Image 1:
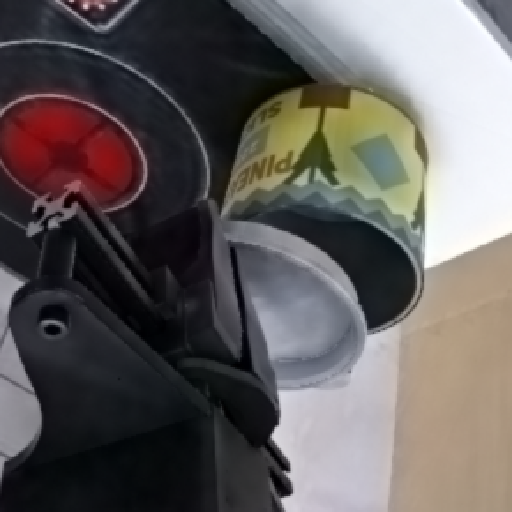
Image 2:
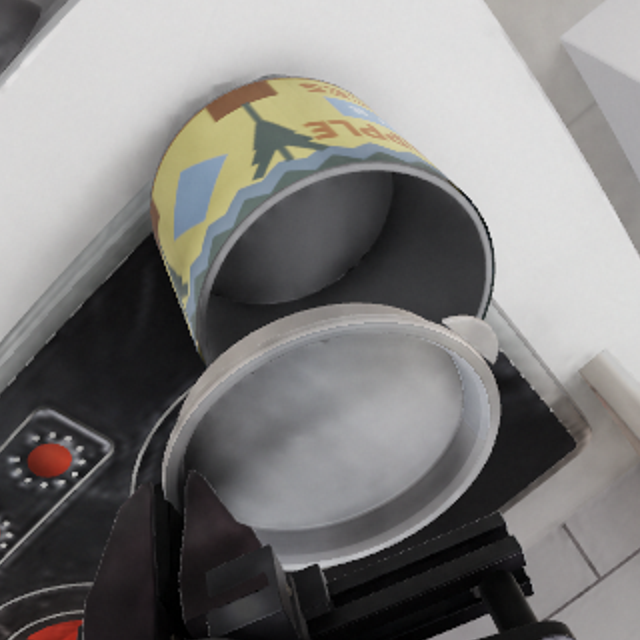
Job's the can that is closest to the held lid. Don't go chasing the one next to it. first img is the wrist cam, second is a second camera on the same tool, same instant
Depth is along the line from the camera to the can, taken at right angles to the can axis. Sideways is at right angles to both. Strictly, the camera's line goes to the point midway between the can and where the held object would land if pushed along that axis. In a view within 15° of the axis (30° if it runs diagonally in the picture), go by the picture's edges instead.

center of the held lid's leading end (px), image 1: (253, 295)
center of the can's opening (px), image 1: (315, 278)
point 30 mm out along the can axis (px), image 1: (301, 365)
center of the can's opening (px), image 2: (353, 308)
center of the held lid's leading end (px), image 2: (324, 426)
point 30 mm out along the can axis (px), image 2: (414, 402)
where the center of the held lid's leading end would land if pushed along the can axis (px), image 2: (298, 376)
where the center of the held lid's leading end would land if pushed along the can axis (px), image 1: (263, 249)

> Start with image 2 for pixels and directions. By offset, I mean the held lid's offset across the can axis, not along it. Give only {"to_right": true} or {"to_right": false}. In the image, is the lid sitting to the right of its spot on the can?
{"to_right": false}

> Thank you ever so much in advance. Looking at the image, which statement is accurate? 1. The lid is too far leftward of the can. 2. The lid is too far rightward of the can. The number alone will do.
1

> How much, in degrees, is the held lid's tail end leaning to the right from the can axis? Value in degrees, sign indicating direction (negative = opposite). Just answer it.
-3

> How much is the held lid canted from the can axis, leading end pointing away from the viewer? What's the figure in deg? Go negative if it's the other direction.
-2

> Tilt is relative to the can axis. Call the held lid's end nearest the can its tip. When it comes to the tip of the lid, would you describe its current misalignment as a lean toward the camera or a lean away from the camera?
Toward

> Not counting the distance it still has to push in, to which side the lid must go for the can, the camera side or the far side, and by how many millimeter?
To the camera side, 8.5 mm.

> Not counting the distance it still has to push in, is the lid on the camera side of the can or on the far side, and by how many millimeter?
On the far side, 8.5 mm.
